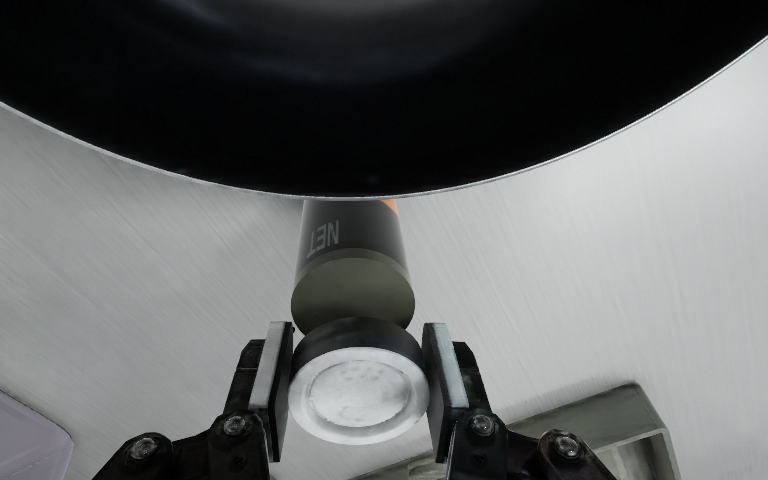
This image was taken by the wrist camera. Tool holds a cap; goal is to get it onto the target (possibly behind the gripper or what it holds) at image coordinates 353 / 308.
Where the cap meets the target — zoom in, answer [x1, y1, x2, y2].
[260, 230, 510, 480]
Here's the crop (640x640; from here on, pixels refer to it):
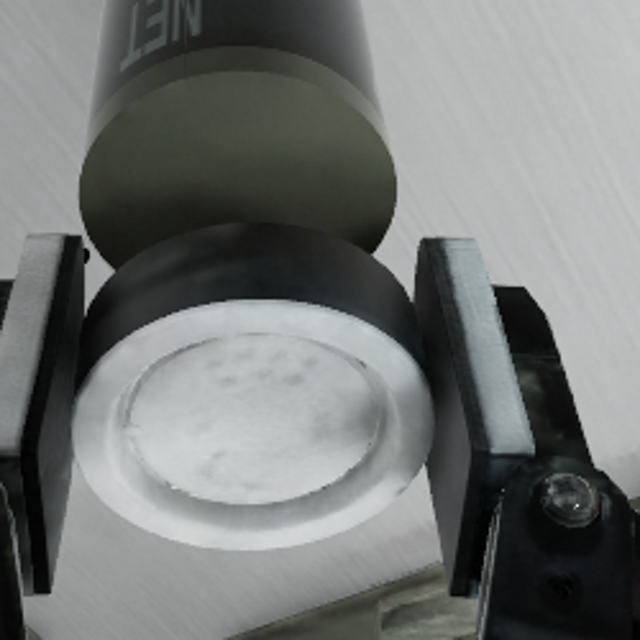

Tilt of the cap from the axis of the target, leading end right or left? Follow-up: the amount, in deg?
0°

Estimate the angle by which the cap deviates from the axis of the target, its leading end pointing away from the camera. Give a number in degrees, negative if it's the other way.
1

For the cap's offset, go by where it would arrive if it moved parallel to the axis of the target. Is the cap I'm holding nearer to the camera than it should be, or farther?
It's farther than it should be.
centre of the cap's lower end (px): (251, 350)
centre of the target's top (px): (239, 200)
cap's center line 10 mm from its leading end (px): (253, 417)
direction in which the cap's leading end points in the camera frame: [-0.06, -0.54, 0.84]
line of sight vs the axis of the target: 41°
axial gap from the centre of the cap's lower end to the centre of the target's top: 17.4 mm
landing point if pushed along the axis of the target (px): (248, 249)
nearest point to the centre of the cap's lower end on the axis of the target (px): (240, 300)
